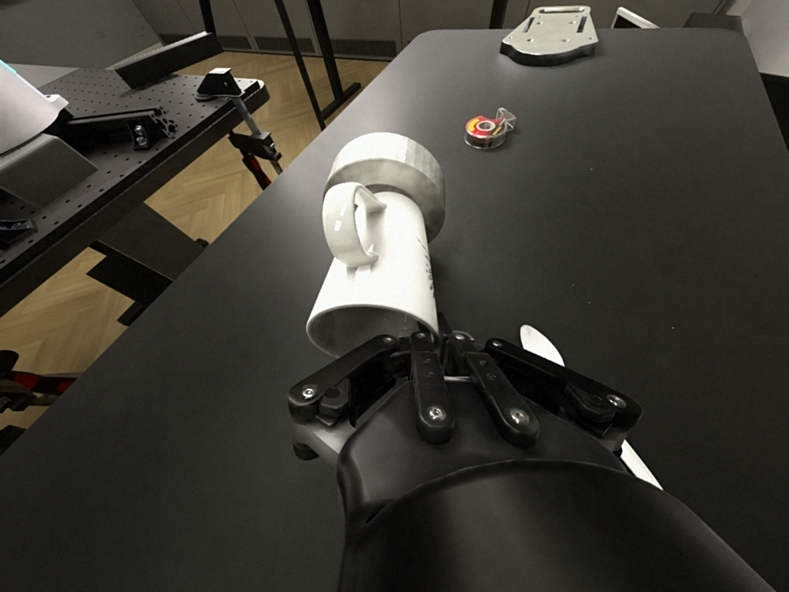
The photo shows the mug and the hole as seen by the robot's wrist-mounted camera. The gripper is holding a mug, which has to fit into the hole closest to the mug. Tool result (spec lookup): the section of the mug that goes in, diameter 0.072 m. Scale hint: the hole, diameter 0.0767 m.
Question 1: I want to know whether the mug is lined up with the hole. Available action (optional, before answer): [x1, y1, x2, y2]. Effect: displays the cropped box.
[290, 100, 560, 370]
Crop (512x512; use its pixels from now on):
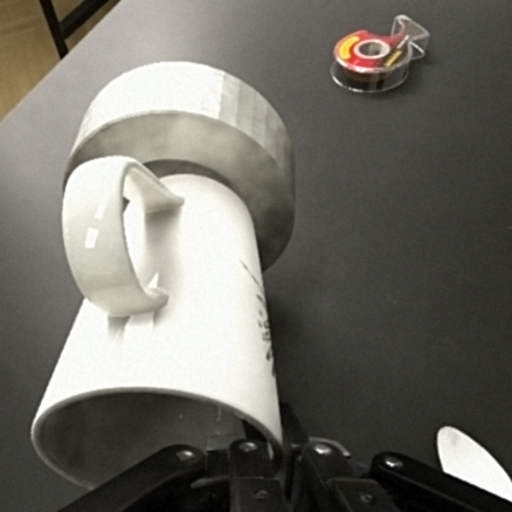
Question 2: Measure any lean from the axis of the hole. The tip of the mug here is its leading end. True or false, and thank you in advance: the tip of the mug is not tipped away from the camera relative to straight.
False
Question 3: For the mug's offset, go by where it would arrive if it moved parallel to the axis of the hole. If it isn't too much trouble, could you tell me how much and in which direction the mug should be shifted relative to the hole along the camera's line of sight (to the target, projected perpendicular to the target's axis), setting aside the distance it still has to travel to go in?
1 mm away from the camera
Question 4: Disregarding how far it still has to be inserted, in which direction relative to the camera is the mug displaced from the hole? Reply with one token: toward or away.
toward
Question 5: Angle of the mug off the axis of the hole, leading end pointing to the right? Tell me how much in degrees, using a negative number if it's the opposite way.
-0.3
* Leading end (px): [188, 237]
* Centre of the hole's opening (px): [178, 223]
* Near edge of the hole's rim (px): [187, 160]
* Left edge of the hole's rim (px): [106, 209]
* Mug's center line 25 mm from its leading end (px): [183, 268]
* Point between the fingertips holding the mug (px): [259, 423]
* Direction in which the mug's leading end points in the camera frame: [0.07, -0.79, 0.61]
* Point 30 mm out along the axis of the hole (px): [171, 266]
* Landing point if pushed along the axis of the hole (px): [190, 223]
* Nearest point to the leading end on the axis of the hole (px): [176, 237]
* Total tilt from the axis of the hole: 10.9°
